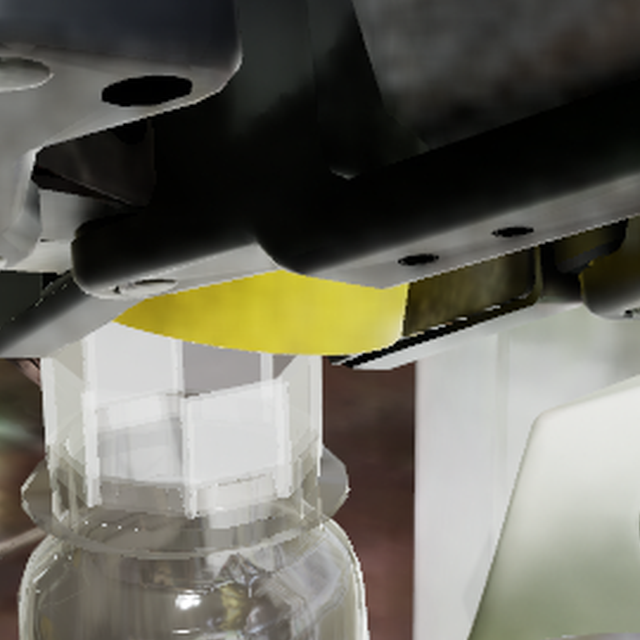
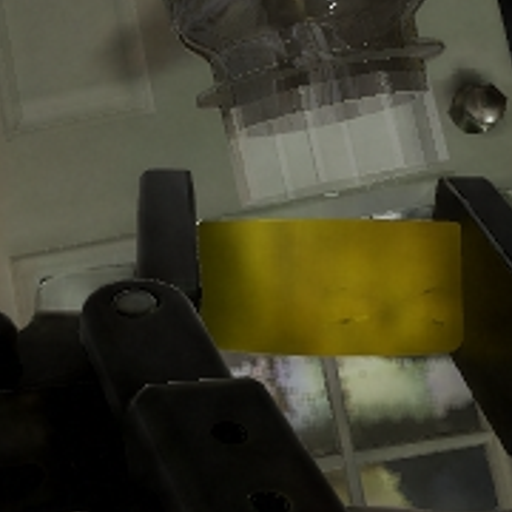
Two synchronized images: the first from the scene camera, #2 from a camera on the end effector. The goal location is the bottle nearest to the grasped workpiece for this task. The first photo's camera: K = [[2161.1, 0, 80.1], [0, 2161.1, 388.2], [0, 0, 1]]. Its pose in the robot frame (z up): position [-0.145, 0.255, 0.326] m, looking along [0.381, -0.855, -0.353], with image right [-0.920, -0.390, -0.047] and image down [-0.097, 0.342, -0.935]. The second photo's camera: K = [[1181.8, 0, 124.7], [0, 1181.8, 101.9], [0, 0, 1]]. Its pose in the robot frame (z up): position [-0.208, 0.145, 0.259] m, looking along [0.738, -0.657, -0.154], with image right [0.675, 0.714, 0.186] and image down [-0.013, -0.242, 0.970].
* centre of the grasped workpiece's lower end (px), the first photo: [232, 311]
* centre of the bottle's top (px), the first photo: [179, 350]
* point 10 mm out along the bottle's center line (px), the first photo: [177, 258]
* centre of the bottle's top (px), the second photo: [342, 184]
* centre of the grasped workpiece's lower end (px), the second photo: [326, 223]
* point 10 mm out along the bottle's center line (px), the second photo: [358, 257]
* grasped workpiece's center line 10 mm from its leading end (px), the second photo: [327, 299]
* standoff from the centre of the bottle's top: 4.8 mm
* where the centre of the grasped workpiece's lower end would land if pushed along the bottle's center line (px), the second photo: [318, 187]
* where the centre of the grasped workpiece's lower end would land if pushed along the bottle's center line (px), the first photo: [233, 355]

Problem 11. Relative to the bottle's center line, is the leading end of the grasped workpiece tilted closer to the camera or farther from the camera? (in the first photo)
closer

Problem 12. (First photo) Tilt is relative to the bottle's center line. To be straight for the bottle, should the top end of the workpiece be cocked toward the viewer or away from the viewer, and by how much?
Toward the viewer, 6°

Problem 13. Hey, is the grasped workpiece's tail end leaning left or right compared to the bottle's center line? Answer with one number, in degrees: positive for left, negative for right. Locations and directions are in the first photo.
-9

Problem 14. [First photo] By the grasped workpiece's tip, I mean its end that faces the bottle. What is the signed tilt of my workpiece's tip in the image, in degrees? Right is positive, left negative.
-9°

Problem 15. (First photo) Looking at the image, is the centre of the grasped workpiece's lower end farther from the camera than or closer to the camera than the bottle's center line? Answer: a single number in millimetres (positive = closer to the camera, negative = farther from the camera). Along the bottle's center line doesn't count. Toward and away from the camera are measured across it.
2.1

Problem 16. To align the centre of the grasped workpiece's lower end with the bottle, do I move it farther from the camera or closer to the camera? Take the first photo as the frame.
farther

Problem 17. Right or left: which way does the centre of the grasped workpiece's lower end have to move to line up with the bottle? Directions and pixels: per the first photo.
left
